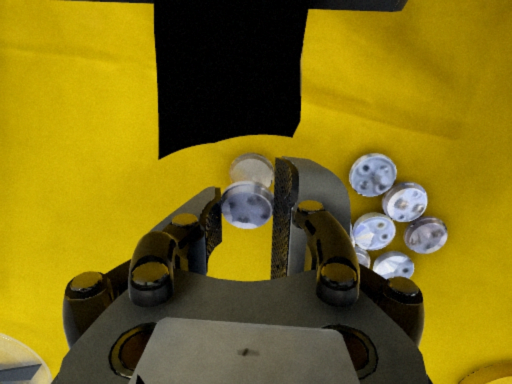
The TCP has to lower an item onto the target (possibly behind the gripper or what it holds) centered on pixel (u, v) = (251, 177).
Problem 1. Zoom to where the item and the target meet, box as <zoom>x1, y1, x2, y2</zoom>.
<zoom>180, 120, 310, 250</zoom>
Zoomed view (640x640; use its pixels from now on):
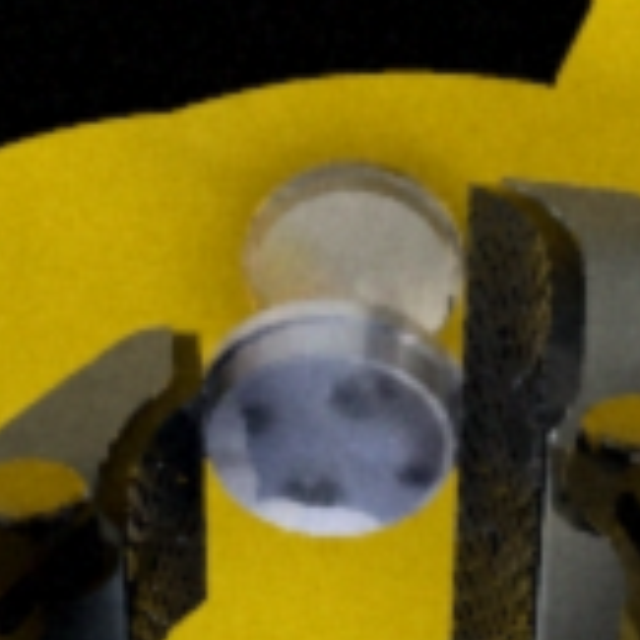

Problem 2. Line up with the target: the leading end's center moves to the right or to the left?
right

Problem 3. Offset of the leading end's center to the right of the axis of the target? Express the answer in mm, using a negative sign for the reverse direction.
-1

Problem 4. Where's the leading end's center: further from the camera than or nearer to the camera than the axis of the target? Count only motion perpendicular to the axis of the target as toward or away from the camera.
nearer

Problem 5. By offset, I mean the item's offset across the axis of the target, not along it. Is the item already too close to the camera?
Yes

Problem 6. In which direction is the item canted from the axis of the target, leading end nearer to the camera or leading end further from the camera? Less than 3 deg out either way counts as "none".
nearer

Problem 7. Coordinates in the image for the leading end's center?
(333,402)

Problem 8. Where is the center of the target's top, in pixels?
(352,284)

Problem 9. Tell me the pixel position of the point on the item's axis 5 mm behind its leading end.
(331,437)

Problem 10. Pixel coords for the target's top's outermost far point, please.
(348,373)

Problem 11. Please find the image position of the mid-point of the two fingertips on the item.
(332,384)

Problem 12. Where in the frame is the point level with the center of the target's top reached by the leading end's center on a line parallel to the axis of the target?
(341,246)

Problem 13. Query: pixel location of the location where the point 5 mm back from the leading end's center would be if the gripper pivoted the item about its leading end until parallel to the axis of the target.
(332,428)
